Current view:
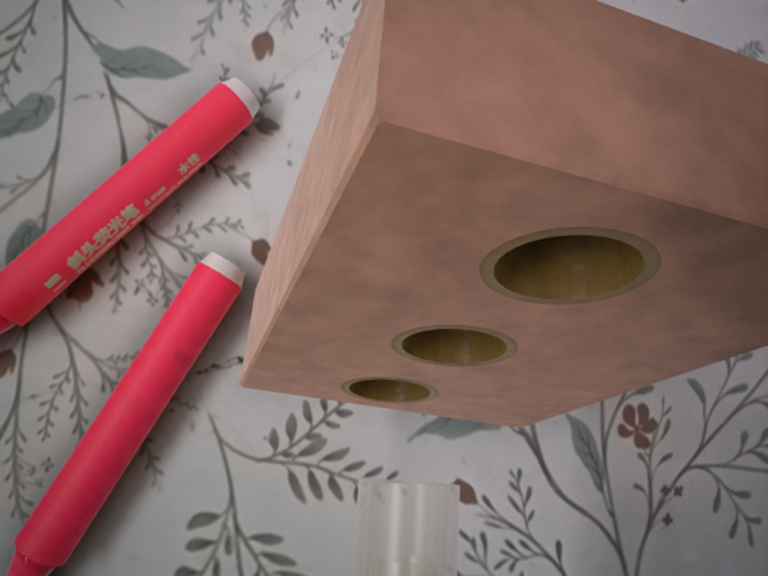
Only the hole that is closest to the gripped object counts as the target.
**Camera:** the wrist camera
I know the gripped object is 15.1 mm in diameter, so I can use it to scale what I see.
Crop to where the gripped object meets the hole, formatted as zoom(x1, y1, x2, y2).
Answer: zoom(90, 120, 520, 550)
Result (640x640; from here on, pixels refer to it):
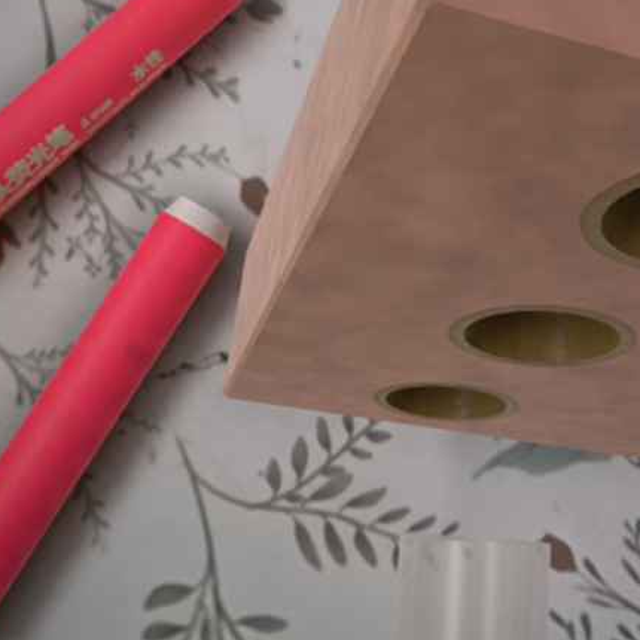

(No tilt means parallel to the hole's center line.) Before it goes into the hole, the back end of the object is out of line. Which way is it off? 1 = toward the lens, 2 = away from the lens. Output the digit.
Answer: 2

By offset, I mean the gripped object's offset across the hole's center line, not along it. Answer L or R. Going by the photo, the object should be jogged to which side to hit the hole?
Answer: R

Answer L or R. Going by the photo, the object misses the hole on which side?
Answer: L

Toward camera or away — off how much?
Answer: 5.9 mm toward the camera.

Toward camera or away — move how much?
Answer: 5.9 mm away from the camera.
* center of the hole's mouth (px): (541, 338)
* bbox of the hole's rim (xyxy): [464, 310, 620, 362]
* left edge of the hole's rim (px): (463, 335)
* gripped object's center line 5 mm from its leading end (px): (472, 590)
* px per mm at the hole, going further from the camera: 2.8

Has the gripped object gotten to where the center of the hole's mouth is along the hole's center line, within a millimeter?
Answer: no
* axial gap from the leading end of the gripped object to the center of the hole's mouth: 23.6 mm
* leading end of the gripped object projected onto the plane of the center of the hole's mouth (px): (485, 318)
